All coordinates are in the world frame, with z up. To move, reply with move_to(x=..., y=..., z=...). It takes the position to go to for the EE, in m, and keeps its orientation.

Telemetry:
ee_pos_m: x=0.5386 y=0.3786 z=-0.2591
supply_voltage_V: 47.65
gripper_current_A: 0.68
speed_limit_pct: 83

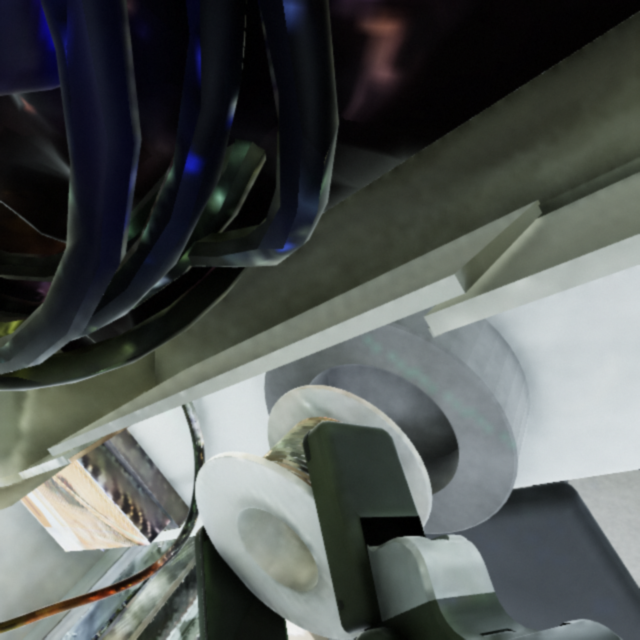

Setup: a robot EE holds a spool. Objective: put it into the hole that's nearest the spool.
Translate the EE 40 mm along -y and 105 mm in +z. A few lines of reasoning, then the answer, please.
Now at x=0.5386 y=0.3786 z=-0.2591
Move by x=0.0000 y=-0.0400 z=0.1050
x: 0.5386 + 0.0000 = 0.5386
y: 0.3786 - 0.0400 = 0.3386
z: -0.2591 + 0.1050 = -0.1541
Final answer: move_to(x=0.5386, y=0.3386, z=-0.1541)
